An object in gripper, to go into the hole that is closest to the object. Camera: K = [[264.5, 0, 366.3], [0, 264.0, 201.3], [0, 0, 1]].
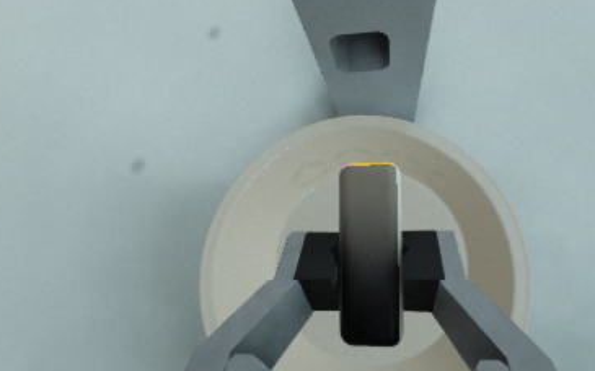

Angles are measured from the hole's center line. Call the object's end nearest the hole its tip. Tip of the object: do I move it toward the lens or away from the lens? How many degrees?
Away from the lens, 6°

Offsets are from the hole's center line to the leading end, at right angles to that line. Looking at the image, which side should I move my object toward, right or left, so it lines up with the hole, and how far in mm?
Left, 2 mm

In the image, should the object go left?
Yes
